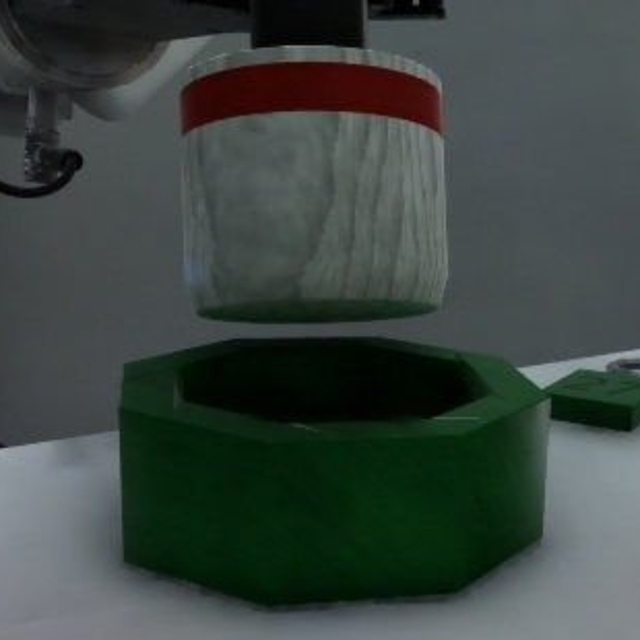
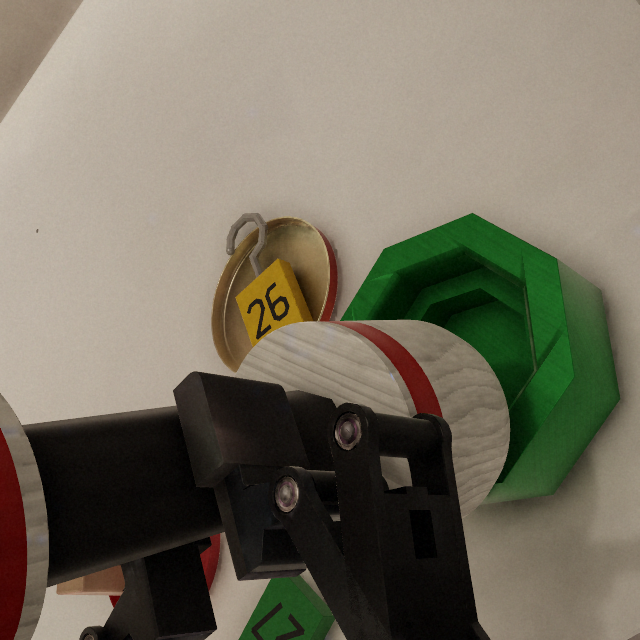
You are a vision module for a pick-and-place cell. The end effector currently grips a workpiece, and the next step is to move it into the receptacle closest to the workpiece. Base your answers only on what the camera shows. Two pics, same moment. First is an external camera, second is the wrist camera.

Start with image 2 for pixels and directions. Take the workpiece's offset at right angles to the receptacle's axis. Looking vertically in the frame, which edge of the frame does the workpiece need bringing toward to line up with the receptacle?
The top edge

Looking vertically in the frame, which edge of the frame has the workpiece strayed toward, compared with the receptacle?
The bottom edge

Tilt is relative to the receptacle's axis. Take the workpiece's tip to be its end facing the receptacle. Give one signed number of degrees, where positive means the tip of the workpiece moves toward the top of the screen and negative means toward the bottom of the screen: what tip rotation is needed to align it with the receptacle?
-14.4

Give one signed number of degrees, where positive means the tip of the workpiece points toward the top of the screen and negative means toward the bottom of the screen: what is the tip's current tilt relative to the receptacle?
14.4

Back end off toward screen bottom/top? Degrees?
Toward screen bottom, 14.4°

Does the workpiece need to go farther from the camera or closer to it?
Farther from the camera, by 10 mm.

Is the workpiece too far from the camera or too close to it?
Too close to the camera, by 10 mm.

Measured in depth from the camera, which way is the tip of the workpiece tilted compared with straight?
Away from the camera

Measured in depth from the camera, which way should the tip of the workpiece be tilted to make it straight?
Toward the camera
